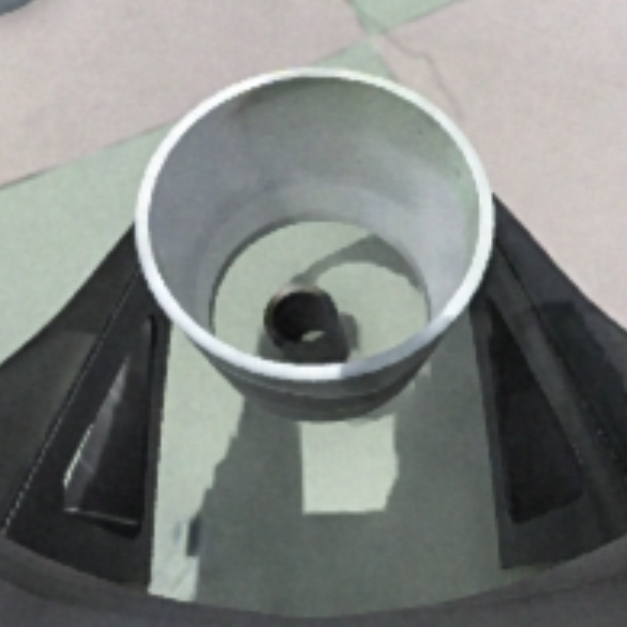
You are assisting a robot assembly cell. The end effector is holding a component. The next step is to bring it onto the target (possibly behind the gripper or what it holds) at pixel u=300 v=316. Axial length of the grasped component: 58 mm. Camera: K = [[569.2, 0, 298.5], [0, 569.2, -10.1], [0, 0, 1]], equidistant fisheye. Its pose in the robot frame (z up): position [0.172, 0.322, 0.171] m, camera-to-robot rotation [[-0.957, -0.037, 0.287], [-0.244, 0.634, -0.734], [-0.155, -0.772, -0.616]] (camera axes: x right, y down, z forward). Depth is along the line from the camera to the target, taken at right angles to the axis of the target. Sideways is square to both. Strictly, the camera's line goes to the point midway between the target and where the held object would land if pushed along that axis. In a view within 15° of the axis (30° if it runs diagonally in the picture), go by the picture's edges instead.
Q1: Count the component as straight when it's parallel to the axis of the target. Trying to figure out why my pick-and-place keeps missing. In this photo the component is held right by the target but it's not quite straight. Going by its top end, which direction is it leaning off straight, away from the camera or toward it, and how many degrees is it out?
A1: Toward the camera, 4.2°
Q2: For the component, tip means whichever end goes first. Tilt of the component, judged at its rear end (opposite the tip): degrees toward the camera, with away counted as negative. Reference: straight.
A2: 4.2°
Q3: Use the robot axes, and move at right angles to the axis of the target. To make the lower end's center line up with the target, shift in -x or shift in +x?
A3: +x
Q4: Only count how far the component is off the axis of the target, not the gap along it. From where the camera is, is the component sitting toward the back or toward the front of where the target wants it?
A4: front
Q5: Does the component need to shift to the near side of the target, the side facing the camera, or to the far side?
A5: far
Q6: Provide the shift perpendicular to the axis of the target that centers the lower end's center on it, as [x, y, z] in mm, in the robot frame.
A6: [5.2, 0.6, 0.0]
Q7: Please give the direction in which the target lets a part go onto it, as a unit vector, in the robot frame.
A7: [0.00, 0.00, -1.00]
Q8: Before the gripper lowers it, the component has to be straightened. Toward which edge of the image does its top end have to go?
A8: Left
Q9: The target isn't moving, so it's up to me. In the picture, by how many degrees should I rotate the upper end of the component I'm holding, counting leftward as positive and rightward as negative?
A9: 4.9°
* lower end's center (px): (319, 313)
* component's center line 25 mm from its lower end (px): (317, 278)
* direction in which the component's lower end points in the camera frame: [0.05, 0.76, 0.65]
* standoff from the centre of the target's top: 3.3 mm
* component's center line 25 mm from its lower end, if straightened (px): (304, 274)
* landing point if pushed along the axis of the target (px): (321, 317)
